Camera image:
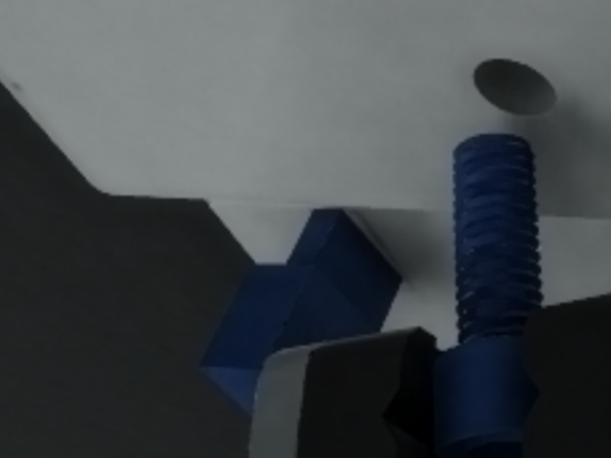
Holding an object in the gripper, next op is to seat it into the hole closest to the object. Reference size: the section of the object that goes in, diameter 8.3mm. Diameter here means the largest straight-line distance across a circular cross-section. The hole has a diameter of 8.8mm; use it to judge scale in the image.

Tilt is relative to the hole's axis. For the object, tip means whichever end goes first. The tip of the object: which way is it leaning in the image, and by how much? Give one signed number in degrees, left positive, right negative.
23°
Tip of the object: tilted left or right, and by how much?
Left by 23°
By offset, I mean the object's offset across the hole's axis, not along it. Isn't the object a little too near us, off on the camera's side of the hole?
No
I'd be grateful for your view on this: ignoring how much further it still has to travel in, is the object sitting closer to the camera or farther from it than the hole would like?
farther
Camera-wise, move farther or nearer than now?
Nearer
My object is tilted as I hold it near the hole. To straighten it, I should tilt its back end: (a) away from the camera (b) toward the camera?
b
